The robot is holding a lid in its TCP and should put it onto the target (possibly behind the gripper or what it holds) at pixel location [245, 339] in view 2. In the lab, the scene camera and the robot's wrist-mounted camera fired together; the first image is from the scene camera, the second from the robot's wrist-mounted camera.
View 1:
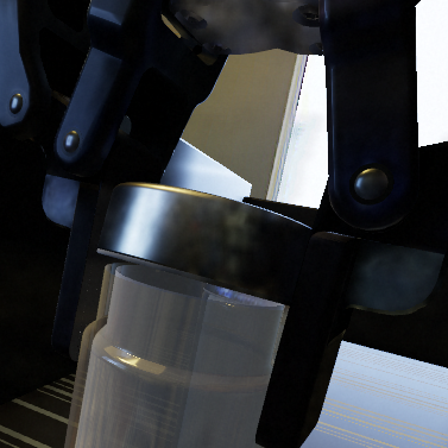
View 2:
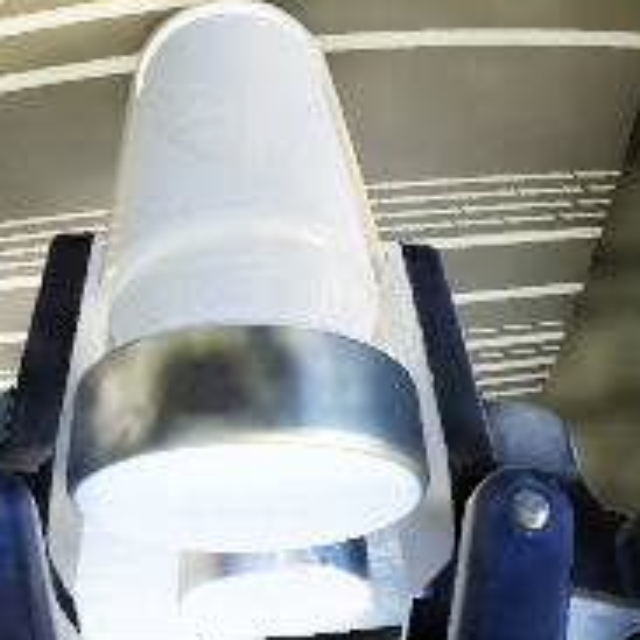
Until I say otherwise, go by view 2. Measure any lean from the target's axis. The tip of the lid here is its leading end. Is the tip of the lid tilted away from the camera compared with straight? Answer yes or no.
no
